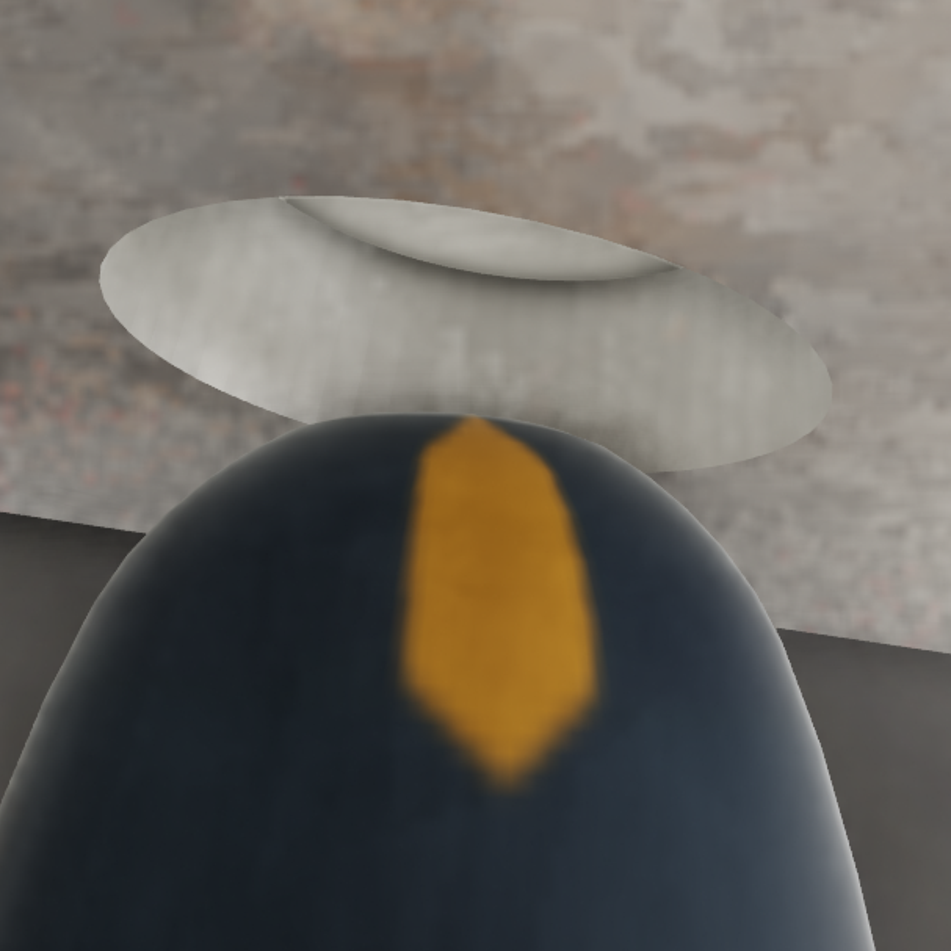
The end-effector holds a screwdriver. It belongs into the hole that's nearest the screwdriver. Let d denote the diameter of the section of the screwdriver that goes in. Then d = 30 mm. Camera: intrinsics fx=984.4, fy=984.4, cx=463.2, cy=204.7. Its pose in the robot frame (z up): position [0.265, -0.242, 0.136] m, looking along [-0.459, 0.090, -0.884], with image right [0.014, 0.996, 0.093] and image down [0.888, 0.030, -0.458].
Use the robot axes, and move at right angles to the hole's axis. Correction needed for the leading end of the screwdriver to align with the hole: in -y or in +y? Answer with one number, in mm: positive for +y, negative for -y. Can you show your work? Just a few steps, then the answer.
Move right ≈ -0.2 mm, along [0.18, 0.98, 0.04]
Move away from the camera ≈ 0.0 mm, along [0.01, 0.03, -1.00]
y: -0.2 × 0.98 + 0.0 × 0.03 = -0.2 mm
=> -0.2
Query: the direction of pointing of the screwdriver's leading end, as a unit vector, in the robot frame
[-1.00, 0.06, 0.04]
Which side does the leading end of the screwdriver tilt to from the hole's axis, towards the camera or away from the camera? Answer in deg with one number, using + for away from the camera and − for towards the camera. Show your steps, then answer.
If it were straight, the screwdriver would be seen about 75° from end-on
It's seen about 78° from end-on
Its rear end leans 78 - 75 = 3° away from the camera, so its leading end points towards the camera
=> -3
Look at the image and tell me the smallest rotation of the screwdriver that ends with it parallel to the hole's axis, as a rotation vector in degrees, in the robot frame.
[0, -2, -6]
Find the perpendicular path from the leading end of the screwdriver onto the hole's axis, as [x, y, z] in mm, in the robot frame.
[0.0, -0.2, 0.0]
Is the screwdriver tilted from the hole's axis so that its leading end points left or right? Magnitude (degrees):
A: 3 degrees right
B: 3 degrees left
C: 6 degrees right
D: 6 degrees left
D
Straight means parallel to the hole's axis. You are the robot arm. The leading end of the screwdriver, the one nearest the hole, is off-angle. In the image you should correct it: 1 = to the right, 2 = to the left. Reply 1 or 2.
1
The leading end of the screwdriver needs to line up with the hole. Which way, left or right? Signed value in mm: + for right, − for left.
-0.2
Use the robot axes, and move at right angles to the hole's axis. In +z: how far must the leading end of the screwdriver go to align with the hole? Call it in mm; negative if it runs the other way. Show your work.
Move right ≈ -0.2 mm, along [0.18, 0.98, 0.04]
Move away from the camera ≈ 0.0 mm, along [0.01, 0.03, -1.00]
z: -0.2 × 0.04 + 0.0 × -1.0 = 0.0 mm
=> 0.0
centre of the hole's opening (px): (456, 373)
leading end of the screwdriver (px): (449, 434)
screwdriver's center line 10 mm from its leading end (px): (435, 680)
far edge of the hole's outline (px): (442, 457)
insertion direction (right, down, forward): [0.16, -0.87, 0.47]
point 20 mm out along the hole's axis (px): (367, 886)
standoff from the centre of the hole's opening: 2.9 mm
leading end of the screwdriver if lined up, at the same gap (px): (445, 433)
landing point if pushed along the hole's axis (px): (460, 373)
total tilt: 7 degrees
